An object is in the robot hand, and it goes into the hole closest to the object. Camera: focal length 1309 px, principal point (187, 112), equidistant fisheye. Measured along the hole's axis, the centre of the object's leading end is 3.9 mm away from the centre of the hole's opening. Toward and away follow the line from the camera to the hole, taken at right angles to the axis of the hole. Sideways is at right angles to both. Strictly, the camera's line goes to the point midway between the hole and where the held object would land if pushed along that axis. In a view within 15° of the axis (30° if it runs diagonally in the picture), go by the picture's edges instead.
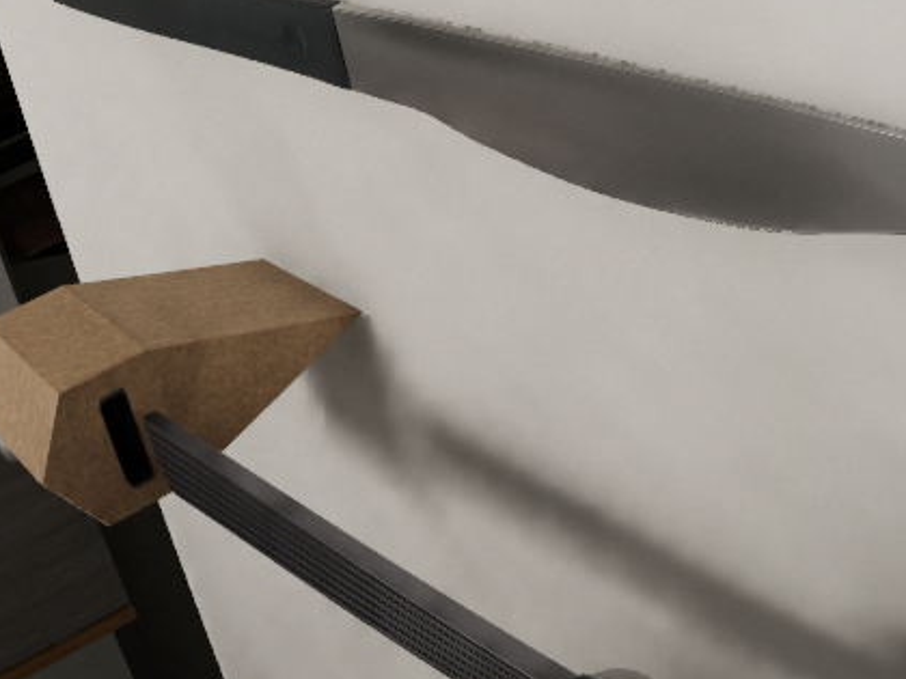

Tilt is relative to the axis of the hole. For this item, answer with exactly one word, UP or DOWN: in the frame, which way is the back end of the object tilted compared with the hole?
UP
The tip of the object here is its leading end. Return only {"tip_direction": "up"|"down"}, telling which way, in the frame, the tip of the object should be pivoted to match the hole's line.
{"tip_direction": "up"}
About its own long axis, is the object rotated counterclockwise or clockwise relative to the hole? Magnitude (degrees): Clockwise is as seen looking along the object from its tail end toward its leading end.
2° counterclockwise
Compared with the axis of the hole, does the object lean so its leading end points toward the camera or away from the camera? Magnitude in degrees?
1° toward
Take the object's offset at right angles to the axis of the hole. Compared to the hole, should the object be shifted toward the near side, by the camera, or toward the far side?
Toward the near side, 3.3 mm.
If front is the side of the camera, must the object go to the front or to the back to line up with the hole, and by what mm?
To the front, 3.3 mm.
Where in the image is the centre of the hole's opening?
(126, 440)
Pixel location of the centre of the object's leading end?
(160, 450)
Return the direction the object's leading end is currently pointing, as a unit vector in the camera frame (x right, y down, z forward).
[-0.51, -0.13, 0.85]
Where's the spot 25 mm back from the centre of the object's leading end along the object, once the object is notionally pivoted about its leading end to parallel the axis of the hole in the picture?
(238, 518)
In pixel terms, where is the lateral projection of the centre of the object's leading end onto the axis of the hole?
(137, 450)
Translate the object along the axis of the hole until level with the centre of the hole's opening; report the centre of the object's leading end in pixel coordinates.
(149, 440)
